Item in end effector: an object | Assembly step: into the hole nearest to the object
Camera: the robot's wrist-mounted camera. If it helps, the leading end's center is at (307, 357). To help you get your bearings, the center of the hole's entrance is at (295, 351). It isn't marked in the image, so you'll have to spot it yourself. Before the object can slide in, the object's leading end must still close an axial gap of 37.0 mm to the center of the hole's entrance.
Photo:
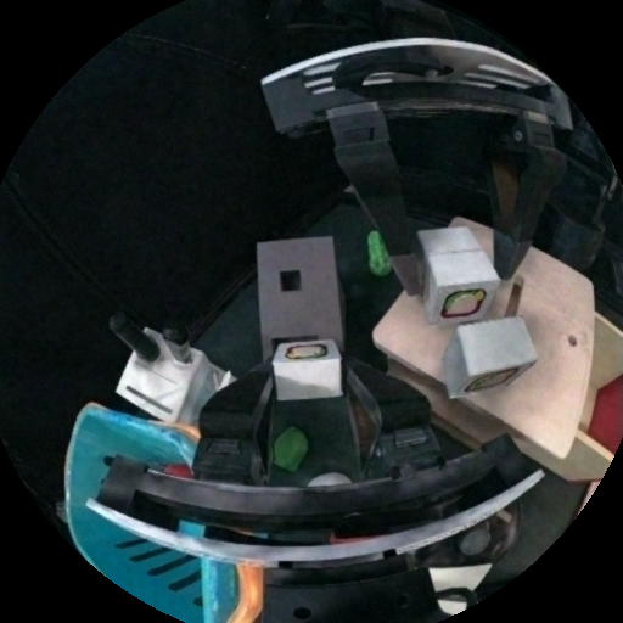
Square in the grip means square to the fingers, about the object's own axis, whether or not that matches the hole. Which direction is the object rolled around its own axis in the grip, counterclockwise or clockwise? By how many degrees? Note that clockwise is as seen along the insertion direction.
3° counterclockwise

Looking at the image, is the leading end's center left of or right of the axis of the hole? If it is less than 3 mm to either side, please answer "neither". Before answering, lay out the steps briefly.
Leading end at (307, 357), hole at (295, 351)
Gap along the axis ≈ 37.0 mm
Pushed straight in, it lands at (307, 352)
Its miss has a component of 12.1 px right
Scale that way ≈ 1.2 px/mm
Offset = 12.1 / 1.2 = 10.1 mm
Final answer: right

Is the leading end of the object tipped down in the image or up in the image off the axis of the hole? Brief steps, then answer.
Leading end at (307, 357)
30 mm back along its center line: (308, 375)
If it were straight, that would be at (306, 363)
The difference has a component of 12.3 px down in the image
At about 1.78 px/mm, that's 12.3 / 1.78 = 6.9 mm
Its rear end leans asin(6.9 / 30) = 13° that way, so its leading end points up in the image
Final answer: up
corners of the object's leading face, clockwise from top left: (279, 343), (333, 339), (334, 370), (282, 373)
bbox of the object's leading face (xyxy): [279, 339, 334, 373]
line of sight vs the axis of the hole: 6°
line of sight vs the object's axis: 20°
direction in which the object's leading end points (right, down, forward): [-0.03, -0.15, 0.99]
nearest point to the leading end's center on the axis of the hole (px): (292, 356)
